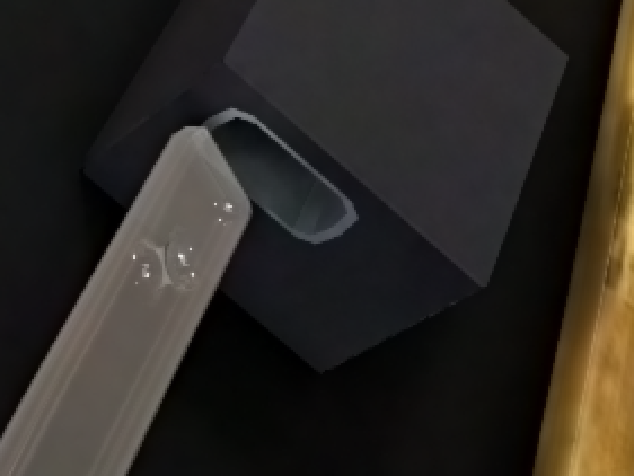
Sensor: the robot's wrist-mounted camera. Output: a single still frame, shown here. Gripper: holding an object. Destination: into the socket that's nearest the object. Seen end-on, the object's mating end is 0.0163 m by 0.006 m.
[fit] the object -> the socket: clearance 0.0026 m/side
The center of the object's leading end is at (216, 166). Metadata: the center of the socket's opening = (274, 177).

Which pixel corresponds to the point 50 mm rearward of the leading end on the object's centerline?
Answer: (69, 441)

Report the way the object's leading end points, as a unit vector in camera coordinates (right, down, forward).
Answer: [0.30, -0.46, 0.83]

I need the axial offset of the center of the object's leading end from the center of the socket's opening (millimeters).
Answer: 3.1 mm

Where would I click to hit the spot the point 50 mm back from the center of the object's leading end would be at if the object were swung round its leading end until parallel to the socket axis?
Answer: (53, 469)

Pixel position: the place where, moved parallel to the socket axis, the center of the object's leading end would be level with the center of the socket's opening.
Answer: (225, 150)

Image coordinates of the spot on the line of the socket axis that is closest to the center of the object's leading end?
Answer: (266, 193)

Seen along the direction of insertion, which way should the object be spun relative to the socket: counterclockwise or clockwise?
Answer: It should be spun counterclockwise.

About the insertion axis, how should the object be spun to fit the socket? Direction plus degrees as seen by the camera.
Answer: CCW 21°

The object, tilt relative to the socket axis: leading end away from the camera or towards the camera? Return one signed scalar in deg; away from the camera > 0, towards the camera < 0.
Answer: 7

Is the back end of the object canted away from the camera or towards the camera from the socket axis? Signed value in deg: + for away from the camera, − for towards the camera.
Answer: -7

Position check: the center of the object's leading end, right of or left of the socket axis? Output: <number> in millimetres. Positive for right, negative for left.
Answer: -7.6

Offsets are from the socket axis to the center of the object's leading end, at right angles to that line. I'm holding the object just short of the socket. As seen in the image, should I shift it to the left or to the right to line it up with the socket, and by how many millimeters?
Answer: To the right, 7.6 mm
